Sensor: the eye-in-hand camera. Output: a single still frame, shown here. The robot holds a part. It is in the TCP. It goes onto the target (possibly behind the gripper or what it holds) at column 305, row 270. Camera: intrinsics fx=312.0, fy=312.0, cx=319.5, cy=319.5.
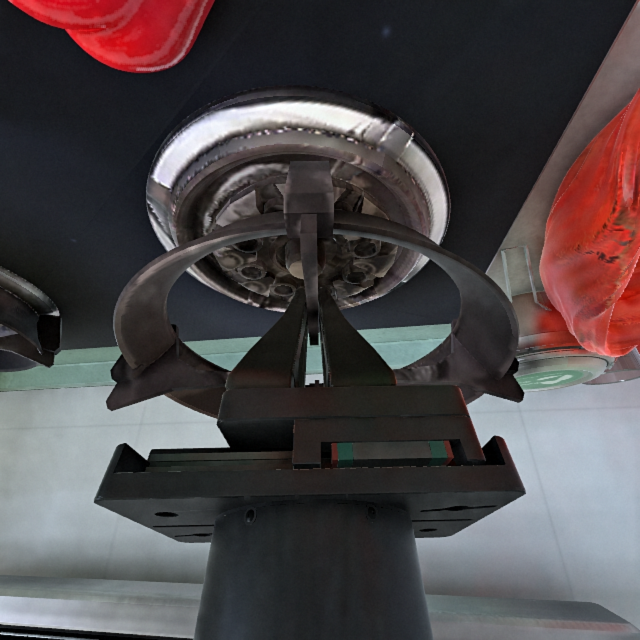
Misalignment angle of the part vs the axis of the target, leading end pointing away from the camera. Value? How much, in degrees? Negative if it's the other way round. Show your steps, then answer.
If it were straight, the part would be seen about 64° from end-on
It's seen about 56° from end-on
Its tail end leans 64 - 56 = 8° toward the camera, so its leading end points away from the camera
Final answer: 8
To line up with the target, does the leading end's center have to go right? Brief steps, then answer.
Leading end at [315, 321], target at [305, 270]
Gap along the axis ≈ 44.6 mm
Pushed straight on, it lands at [315, 272]
Its miss has a component of 9.6 px right
Scale that way ≈ 1.24 px/mm
Offset = 9.6 / 1.24 = 7.7 mm
Final answer: No
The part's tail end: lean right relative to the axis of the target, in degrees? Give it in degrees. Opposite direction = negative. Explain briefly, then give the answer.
Leading end at [315, 321]
50 mm back along its center line: [315, 384]
If it were straight, that would be at [315, 388]
The difference has a component of 0.6 px right
At about 1.51 px/mm, that's 0.6 / 1.51 = 0.4 mm
Its tail end leans asin(0.4 / 50) = 0° that way
Final answer: 0
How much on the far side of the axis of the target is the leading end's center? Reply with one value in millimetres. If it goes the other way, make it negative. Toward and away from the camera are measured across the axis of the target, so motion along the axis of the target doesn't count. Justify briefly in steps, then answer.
Leading end at [315, 321], target at [305, 270]
Gap along the axis ≈ 44.6 mm
Pushed straight on, it lands at [315, 272]
Its miss has a component of 1.8 px away from the camera
Scale that way ≈ 0.73 px/mm
Offset = 1.8 / 0.73 = 2.5 mm
Final answer: 2.5
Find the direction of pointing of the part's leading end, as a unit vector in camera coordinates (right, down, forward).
[-0.02, -0.82, 0.57]
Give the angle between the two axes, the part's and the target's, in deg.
8
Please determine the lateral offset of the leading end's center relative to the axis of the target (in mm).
8.1
